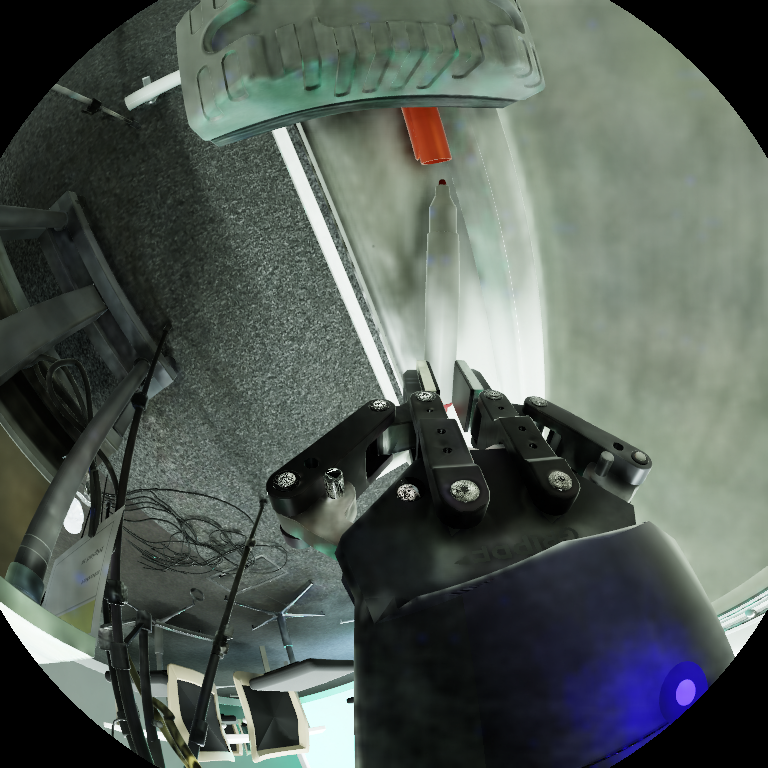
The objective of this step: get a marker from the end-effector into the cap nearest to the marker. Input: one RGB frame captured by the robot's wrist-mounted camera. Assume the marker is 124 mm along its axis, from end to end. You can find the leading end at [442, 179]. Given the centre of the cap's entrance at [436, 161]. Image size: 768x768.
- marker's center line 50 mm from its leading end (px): [442, 272]
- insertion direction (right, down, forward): [-0.24, -0.83, -0.51]
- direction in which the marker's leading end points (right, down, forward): [0.00, -0.95, -0.31]
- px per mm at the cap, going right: 2.0
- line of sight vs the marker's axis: 70 deg
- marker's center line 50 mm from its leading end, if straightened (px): [460, 269]
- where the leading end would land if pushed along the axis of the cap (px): [437, 161]
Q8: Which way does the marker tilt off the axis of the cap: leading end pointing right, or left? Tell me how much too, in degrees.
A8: right, 10 deg
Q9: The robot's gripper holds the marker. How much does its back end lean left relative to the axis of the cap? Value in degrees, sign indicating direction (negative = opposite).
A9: 10
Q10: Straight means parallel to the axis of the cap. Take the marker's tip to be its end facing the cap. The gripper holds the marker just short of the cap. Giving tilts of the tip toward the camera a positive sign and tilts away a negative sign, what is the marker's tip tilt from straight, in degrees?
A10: -16°
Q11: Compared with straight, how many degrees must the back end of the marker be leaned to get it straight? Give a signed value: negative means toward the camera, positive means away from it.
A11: +16°
